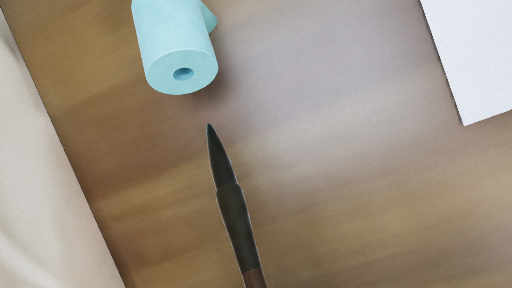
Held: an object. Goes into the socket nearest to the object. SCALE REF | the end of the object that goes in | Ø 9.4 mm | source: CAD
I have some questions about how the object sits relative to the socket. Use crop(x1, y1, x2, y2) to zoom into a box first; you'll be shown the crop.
crop(130, 50, 270, 190)
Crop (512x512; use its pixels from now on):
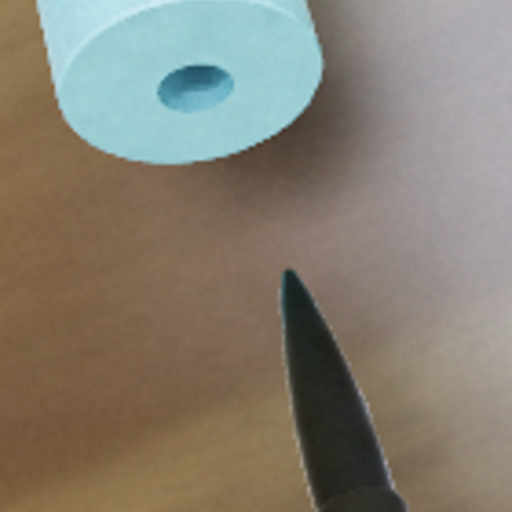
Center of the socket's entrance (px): (196, 88)
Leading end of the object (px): (287, 270)
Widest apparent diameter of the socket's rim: 77 px
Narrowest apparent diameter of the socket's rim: 47 px
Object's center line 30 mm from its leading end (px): (341, 453)
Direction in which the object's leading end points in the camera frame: [-0.31, -0.78, 0.54]
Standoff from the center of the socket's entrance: 0.0258 m
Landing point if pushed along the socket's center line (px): (244, 117)
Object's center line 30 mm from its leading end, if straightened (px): (345, 473)
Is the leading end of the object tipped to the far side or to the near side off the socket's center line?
Far side
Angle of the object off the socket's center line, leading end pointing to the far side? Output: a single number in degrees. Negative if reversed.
13.1
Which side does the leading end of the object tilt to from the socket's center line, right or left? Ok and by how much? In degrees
Left, 0.1°
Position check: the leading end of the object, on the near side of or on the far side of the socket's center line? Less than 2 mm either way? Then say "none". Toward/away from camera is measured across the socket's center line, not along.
Far side
